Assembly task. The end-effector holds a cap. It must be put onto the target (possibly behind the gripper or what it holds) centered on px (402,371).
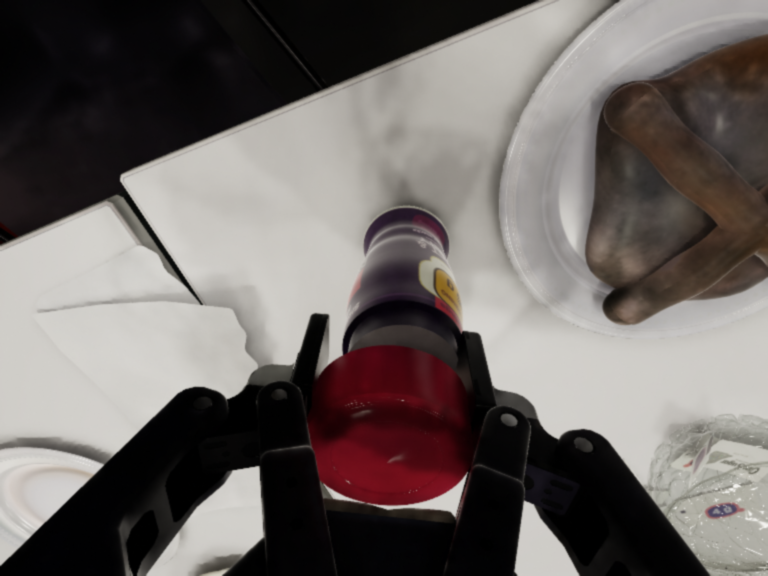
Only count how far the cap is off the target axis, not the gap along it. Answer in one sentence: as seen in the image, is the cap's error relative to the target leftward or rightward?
Its error is leftward.

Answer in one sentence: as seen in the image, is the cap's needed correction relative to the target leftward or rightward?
Its needed correction is rightward.

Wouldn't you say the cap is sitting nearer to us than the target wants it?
Yes

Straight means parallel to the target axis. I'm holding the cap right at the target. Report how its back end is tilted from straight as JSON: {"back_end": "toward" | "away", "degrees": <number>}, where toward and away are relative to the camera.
{"back_end": "away", "degrees": 2}

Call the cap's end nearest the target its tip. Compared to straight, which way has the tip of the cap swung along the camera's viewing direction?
Toward the camera

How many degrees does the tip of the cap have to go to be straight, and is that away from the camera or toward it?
2°, away from the camera
